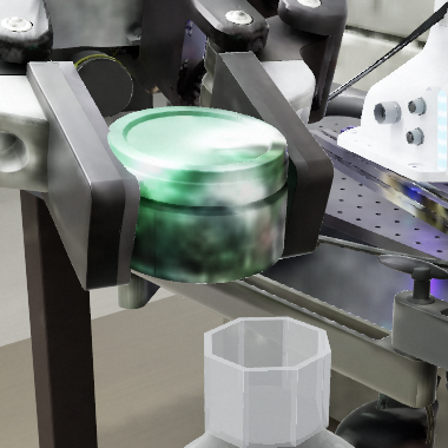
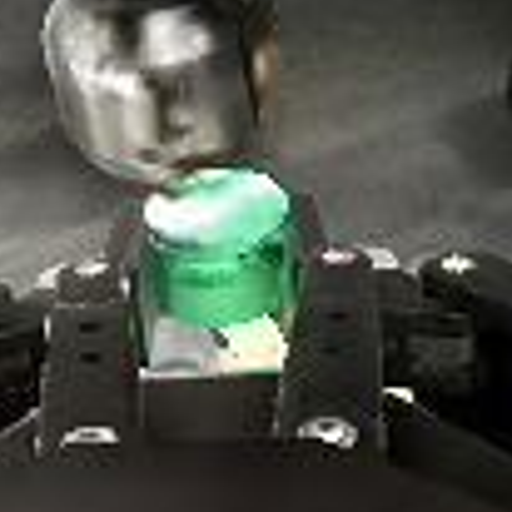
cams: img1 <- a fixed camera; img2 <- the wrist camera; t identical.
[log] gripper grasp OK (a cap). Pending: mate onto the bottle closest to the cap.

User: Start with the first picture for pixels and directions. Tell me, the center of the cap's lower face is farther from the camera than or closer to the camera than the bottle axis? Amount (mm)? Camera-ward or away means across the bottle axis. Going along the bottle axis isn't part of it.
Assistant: 6.2 mm closer
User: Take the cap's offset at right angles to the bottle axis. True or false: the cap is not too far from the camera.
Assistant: True
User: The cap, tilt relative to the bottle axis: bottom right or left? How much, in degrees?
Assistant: 3° left
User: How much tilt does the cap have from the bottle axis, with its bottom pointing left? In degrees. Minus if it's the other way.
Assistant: 3
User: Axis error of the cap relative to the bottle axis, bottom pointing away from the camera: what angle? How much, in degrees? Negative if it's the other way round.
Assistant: 7
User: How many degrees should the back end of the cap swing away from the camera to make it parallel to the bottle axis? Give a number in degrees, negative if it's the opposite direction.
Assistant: 7
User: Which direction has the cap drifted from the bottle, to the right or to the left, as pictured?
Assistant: It has drifted to the left.
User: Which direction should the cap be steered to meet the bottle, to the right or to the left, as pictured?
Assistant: It should be steered to the right.
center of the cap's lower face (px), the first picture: [196, 241]
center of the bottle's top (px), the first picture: [266, 342]
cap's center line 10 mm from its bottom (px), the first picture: [198, 190]
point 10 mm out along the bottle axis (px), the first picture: [267, 294]
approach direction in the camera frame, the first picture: [-0.07, 0.93, 0.35]
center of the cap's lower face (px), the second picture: [220, 282]
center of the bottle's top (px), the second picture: [167, 354]
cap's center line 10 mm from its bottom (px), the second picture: [217, 245]
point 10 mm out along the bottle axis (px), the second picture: [162, 327]
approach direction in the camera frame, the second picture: [0.08, 0.67, 0.73]
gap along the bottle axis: 22.7 mm
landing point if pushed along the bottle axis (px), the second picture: [226, 349]
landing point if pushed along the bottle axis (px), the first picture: [197, 358]
